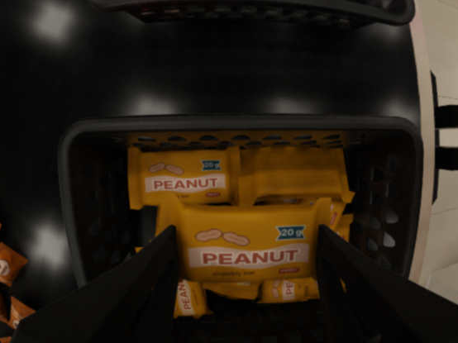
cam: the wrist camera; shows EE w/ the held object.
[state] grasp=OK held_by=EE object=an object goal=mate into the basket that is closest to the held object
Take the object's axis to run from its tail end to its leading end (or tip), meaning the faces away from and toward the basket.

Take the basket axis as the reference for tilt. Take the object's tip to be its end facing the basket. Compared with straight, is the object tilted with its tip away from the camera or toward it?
It's tilted with its tip toward the camera.

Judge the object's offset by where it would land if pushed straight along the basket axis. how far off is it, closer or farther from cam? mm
closer, 22.1 mm

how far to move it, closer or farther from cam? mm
farther, 22.1 mm

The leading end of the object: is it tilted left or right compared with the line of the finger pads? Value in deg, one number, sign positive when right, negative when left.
-3

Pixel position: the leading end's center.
[247, 239]

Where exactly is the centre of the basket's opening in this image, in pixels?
[253, 273]

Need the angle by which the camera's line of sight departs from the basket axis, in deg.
31°

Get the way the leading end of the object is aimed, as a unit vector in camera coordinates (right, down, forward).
[-0.07, -0.07, 0.99]

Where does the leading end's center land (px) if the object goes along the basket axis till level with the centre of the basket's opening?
[246, 234]
